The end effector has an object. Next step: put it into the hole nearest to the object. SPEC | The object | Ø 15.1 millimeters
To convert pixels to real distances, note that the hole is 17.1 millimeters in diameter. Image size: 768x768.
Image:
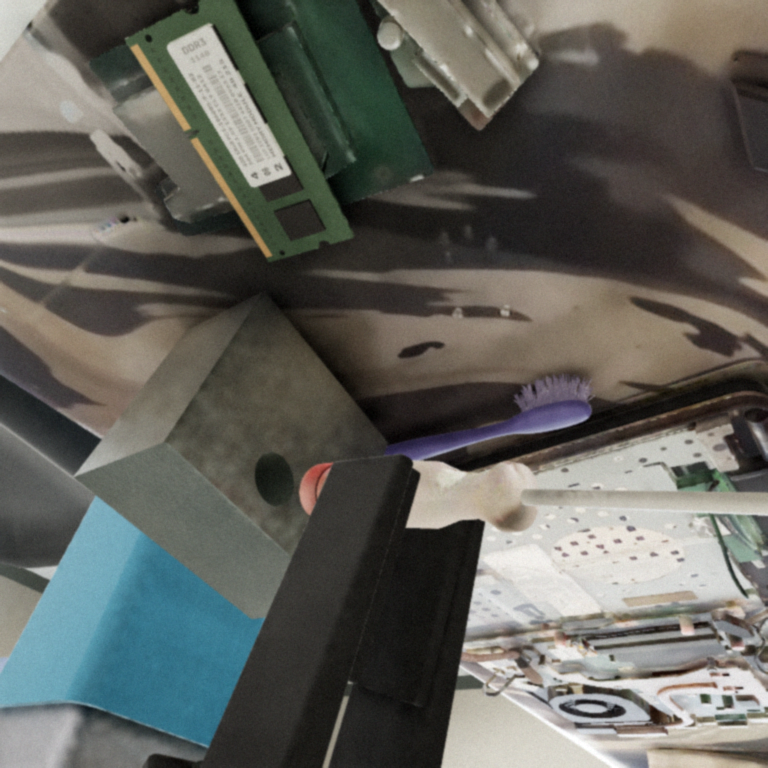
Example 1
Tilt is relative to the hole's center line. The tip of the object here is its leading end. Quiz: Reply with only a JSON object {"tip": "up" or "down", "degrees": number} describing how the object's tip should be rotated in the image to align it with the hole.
{"tip": "down", "degrees": 8}
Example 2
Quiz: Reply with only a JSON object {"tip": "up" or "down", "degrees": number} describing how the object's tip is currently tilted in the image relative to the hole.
{"tip": "up", "degrees": 8}
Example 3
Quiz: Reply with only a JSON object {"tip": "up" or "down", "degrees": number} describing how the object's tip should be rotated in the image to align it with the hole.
{"tip": "down", "degrees": 8}
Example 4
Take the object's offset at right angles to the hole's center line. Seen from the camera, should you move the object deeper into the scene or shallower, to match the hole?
Deeper
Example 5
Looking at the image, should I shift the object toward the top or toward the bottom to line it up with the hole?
Shift it toward the top of the image.
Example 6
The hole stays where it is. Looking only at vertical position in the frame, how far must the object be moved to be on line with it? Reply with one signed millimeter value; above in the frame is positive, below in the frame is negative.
+6.8 mm
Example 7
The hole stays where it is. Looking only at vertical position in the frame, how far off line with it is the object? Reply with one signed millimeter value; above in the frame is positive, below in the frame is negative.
-6.8 mm
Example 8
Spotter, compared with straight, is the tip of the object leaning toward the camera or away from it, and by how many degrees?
Away from the camera, 20°
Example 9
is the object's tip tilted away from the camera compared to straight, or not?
yes
